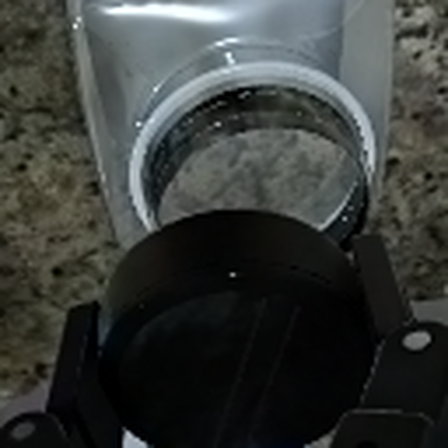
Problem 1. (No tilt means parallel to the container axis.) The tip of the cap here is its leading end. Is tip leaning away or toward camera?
away
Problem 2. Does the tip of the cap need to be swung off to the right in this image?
No.
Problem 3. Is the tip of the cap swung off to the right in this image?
Yes.
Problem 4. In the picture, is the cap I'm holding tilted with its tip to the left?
No
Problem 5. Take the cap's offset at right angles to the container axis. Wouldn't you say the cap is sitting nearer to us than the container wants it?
No
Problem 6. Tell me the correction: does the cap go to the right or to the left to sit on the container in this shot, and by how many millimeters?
To the right, 11 millimeters
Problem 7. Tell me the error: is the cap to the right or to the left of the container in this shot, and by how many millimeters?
To the left, 11 millimeters
